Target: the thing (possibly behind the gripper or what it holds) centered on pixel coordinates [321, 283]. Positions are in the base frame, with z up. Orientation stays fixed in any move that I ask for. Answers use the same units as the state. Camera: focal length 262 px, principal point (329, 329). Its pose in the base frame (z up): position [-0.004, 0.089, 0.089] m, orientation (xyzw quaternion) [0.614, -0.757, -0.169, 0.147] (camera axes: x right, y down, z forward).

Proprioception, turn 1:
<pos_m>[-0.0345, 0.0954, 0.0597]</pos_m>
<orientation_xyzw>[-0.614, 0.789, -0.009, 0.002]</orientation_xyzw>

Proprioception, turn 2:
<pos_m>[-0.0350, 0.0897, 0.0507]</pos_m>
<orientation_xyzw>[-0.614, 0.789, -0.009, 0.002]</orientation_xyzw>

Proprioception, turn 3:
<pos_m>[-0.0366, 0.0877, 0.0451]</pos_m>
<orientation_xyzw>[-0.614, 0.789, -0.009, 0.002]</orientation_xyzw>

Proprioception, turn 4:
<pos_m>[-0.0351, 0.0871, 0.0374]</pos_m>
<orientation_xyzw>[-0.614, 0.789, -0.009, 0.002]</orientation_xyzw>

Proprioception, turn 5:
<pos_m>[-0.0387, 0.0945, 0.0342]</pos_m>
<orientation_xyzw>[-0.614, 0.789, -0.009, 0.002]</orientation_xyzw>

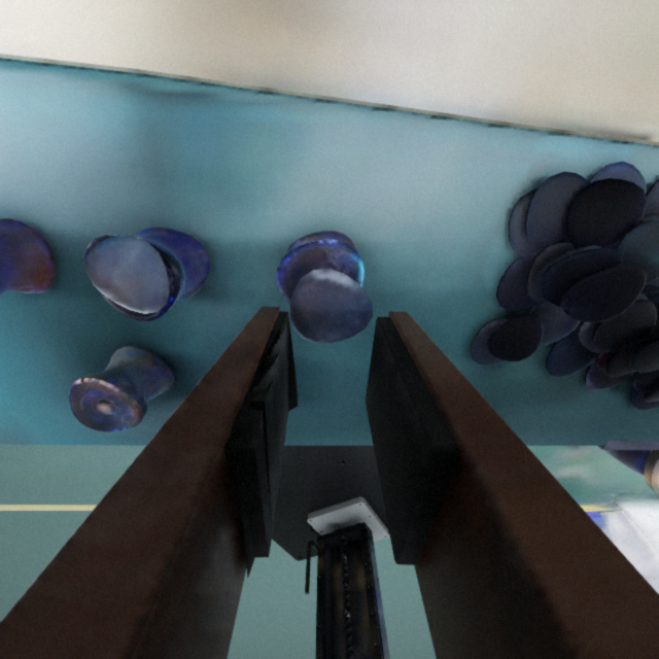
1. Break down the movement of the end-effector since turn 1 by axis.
[-0.0042, -0.0009, -0.0255]
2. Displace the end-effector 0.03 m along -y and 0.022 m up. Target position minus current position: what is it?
[0.0000, -0.0300, 0.0220]
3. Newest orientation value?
[-0.614, 0.789, -0.009, 0.002]
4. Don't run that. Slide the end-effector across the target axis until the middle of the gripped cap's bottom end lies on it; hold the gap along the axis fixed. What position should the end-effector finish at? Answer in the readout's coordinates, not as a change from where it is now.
[-0.0346, 0.0956, 0.0342]
